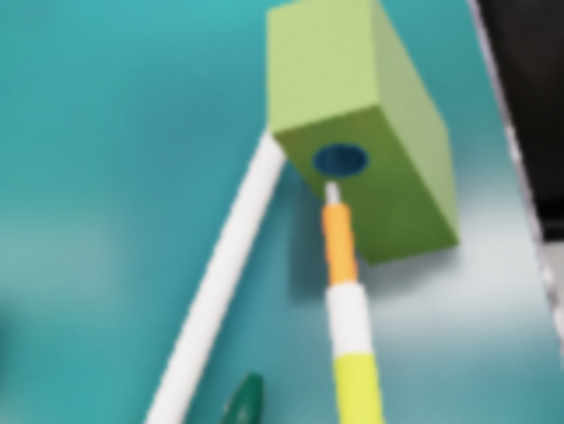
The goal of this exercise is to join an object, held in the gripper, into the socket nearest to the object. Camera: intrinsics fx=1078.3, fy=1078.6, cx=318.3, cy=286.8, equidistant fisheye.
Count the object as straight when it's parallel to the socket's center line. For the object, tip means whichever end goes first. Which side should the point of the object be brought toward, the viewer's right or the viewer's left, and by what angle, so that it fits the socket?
The viewer's right, 3.8°
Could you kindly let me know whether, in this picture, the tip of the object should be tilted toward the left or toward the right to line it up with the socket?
The tip should be tilted toward the right.
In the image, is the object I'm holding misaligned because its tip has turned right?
No
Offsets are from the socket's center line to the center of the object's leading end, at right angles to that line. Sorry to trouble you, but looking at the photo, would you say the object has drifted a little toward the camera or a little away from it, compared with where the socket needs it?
away
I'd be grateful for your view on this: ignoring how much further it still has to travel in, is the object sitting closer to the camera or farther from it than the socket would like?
farther
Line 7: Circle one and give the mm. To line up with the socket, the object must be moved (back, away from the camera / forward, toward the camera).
Forward, toward the camera, 5.1 mm
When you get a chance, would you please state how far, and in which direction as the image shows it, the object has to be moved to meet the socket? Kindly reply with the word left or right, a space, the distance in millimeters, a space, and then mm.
right 2.1 mm
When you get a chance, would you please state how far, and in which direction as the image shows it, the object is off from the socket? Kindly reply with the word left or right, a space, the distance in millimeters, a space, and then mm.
left 2.1 mm
